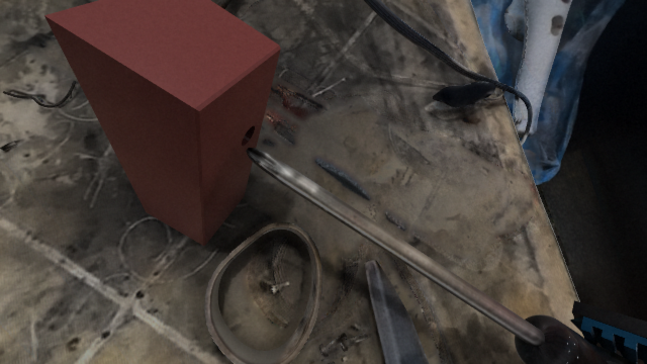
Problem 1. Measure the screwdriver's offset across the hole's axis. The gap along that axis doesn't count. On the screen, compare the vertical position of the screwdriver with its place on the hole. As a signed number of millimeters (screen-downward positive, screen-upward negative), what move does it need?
-3.5 mm

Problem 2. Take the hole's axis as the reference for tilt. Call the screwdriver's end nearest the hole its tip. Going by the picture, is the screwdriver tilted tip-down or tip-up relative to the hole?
tip-up

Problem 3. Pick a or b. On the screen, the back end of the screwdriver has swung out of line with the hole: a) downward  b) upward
a

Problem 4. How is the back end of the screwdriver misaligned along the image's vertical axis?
Tilted down

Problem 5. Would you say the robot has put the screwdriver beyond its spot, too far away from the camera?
No

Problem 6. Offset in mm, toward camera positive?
9.4 mm
